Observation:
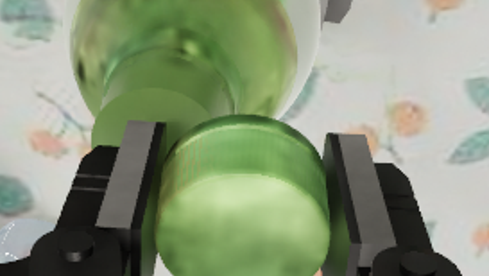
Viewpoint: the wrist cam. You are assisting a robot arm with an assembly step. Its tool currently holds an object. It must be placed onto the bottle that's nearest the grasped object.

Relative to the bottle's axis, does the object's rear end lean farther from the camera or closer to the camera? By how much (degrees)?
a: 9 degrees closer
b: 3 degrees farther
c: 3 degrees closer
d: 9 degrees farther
b
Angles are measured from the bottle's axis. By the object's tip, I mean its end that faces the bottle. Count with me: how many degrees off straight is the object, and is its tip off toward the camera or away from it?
3 degrees, toward the camera.
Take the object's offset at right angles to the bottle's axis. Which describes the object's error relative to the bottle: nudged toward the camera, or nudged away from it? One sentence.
It's nudged away from the camera.
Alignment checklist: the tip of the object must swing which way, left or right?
right
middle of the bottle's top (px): (156, 148)
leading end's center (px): (243, 182)
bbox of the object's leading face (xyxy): [161, 113, 326, 244]
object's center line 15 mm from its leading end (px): (242, 236)
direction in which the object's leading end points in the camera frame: [0.03, -0.56, 0.83]
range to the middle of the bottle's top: 16.0 cm
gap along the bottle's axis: 4.6 mm
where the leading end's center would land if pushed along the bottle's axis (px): (245, 169)
